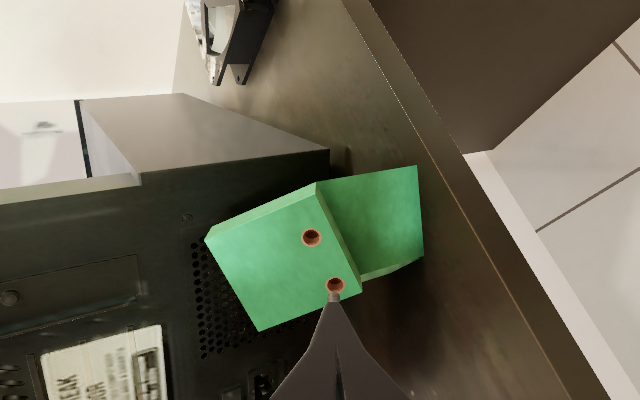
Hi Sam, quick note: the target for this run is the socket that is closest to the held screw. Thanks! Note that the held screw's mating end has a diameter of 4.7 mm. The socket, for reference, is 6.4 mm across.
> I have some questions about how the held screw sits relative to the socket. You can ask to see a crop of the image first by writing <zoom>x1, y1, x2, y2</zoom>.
<zoom>270, 220, 370, 320</zoom>
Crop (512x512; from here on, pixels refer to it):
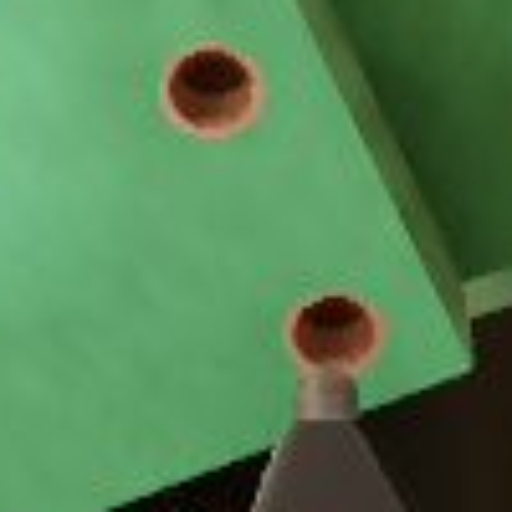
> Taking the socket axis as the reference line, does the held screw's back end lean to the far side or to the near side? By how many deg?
Can't tell exactly from this view: somewhere between 2 degrees to the near side and 35 degrees to the far side. I'd look again from closer, or from another side.
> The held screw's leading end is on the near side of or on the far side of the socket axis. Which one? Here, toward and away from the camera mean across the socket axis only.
near side
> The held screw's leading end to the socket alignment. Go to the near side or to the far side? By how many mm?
far side, 5.8 mm
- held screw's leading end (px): (325, 388)
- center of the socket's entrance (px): (334, 333)
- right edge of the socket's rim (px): (375, 332)
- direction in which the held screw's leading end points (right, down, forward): [0.00, -0.48, 0.87]
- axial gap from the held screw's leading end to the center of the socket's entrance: 17.3 mm
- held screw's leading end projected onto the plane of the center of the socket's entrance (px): (321, 268)
